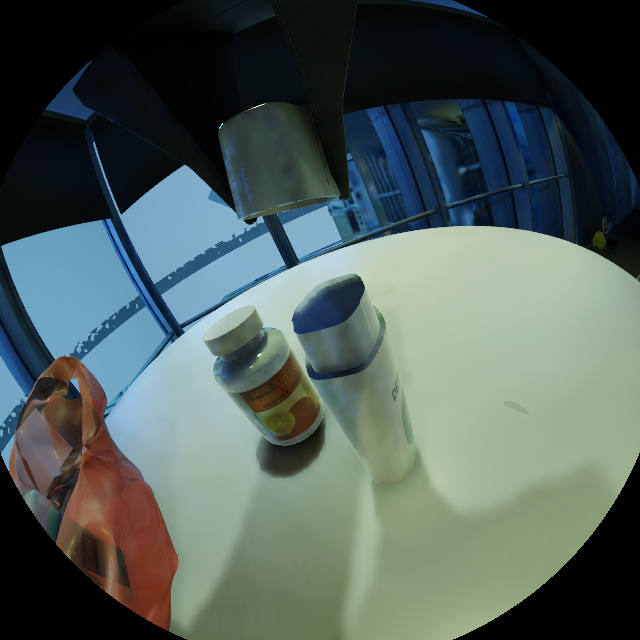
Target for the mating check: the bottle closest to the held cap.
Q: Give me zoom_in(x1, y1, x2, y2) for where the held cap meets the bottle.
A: zoom_in(90, 90, 460, 460)
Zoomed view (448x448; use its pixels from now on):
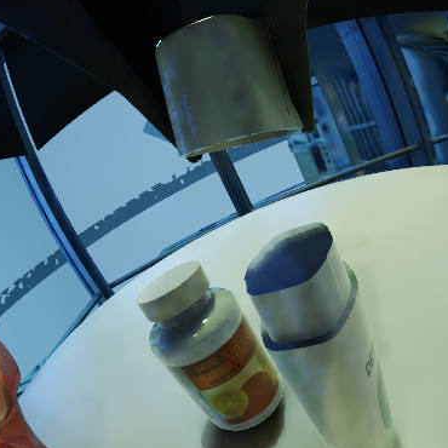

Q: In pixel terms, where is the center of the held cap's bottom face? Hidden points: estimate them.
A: (249, 141)

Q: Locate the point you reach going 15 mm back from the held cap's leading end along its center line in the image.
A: (236, 88)

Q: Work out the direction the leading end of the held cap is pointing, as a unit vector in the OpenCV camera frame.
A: [0.22, 0.88, 0.42]

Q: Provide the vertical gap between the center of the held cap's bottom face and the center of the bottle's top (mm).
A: 32

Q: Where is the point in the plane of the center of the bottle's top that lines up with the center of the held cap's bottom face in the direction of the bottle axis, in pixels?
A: (294, 246)

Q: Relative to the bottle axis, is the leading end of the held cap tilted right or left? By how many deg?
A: 10° left

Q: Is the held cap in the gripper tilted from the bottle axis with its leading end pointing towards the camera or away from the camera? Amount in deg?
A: 0°

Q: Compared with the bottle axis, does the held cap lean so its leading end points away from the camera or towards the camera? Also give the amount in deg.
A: 0°

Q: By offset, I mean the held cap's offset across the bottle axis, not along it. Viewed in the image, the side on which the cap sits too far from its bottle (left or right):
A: Right

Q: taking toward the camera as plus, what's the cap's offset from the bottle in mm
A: -3 mm
